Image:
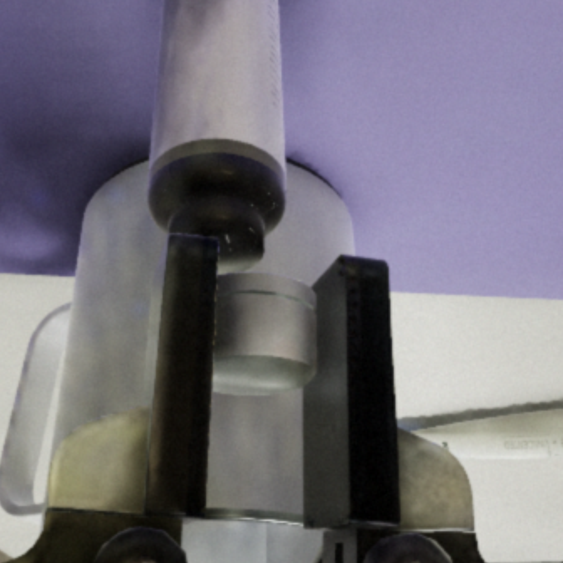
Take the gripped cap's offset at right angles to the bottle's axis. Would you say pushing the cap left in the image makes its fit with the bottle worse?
No
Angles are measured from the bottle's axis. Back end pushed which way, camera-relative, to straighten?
Toward the camera.
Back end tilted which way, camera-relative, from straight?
Away from the camera.
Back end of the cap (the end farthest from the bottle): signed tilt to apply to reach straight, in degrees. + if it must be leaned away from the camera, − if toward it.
-6°
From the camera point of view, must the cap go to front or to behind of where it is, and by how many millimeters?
To front, 3.3 mm
